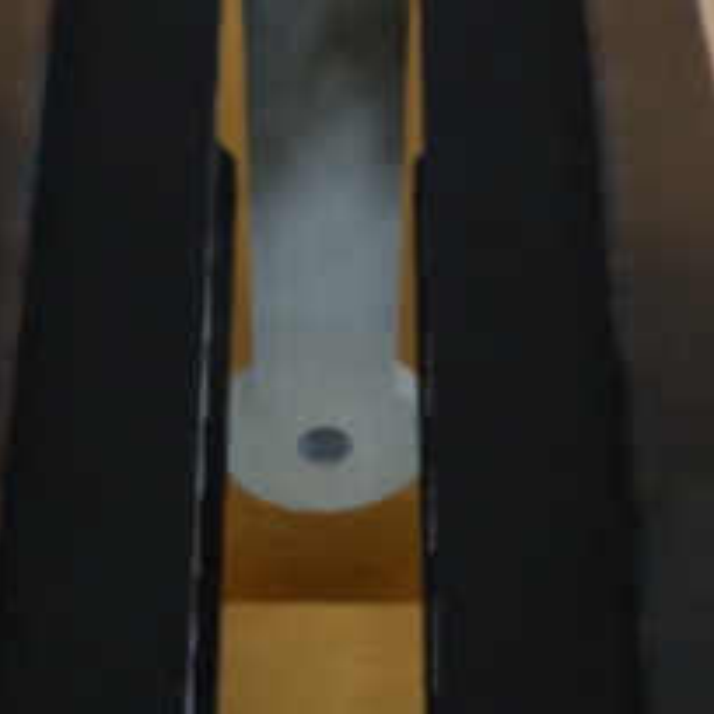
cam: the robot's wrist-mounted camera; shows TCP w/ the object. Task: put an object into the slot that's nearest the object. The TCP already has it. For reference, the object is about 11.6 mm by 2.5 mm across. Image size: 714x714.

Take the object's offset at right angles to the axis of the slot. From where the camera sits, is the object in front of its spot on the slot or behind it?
in front
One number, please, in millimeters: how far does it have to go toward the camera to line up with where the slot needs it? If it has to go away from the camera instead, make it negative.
-2.0 mm
